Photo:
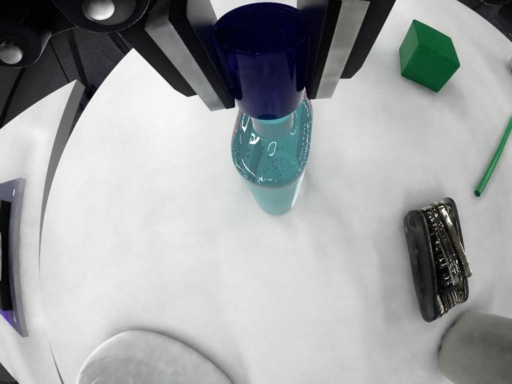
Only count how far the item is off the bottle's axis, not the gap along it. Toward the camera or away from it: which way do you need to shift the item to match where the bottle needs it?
Toward
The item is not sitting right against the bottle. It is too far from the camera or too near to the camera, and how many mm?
Too far from the camera, by 1.9 mm.
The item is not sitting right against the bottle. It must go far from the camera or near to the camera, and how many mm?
Near to the camera, by 1.9 mm.
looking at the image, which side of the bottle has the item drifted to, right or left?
left
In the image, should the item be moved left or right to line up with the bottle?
Right
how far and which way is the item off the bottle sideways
0.7 mm left
